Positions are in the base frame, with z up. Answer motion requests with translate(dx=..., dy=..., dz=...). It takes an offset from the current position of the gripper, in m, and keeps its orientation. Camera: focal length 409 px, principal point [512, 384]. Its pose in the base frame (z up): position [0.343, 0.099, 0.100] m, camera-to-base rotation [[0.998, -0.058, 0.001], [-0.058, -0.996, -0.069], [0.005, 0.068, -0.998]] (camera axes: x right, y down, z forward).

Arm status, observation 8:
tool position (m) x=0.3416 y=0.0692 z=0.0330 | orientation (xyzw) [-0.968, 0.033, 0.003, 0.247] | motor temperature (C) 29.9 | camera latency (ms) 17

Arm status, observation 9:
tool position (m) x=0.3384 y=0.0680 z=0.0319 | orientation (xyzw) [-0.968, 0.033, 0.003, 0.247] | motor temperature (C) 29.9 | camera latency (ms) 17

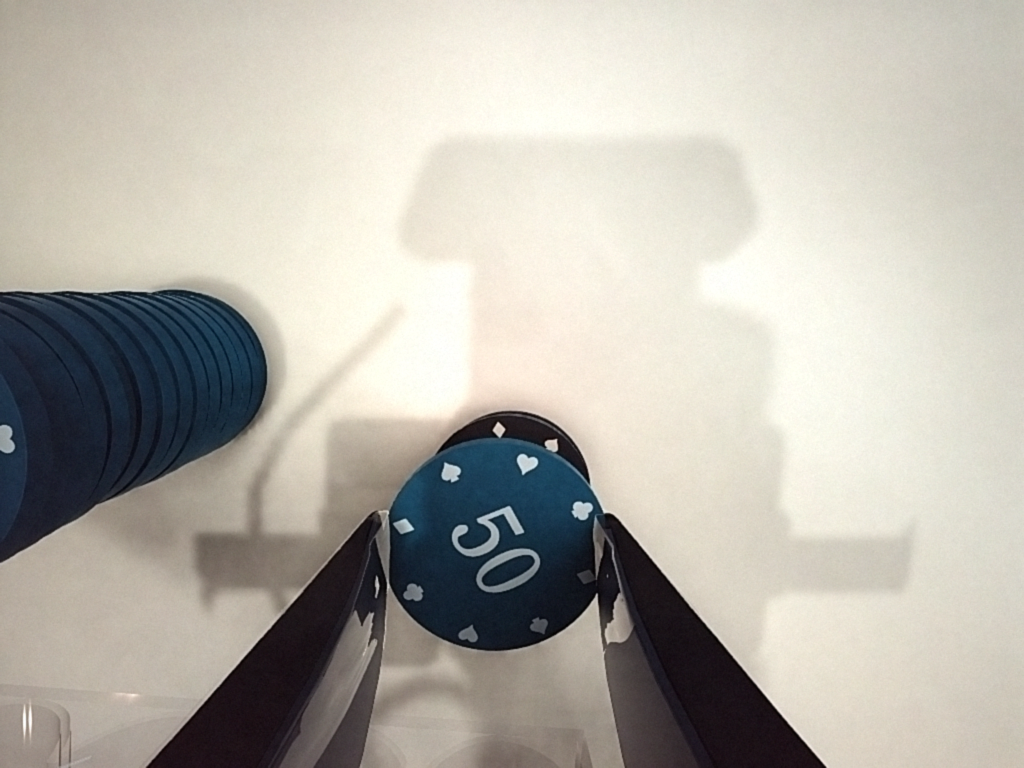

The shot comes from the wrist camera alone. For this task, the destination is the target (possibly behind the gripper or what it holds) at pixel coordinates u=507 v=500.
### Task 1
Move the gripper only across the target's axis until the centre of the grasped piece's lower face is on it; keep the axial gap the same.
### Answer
translate(dx=0.0016, dy=0.0001, dz=0.0000)
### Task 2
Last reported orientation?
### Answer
[-0.968, 0.033, 0.003, 0.247]
